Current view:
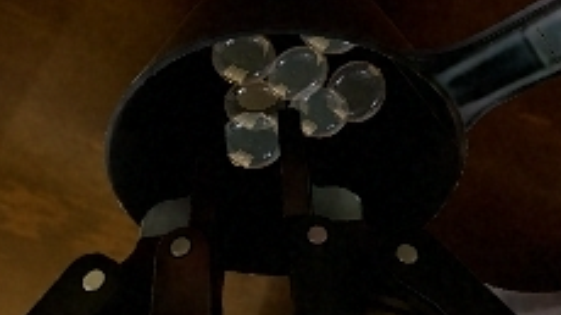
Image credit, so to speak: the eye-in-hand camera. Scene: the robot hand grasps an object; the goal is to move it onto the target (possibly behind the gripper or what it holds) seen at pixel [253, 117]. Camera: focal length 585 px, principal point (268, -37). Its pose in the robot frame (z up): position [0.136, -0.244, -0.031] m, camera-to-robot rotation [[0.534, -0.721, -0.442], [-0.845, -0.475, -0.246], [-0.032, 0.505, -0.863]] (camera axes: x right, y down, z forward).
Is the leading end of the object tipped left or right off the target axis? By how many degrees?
3.3 degrees left
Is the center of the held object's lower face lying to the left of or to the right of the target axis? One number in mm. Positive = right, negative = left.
+0.2
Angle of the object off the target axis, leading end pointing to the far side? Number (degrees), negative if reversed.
+3.8
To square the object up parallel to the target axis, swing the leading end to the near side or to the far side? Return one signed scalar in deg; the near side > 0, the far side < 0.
+3.8
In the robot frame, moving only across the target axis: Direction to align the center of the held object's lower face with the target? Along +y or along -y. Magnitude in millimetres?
0.4 mm +y
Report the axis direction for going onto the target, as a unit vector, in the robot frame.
[0.00, 0.00, -1.00]
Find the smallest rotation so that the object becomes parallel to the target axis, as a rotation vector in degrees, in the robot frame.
[-1, -5, 0]
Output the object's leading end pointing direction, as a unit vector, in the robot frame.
[-0.08, 0.02, -1.00]
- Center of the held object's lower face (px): (253, 132)
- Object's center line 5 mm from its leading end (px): (253, 144)
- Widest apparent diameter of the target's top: 37 px
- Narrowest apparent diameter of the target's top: 27 px
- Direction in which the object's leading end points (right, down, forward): [-0.03, -0.45, 0.89]
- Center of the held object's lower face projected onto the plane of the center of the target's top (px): (254, 118)
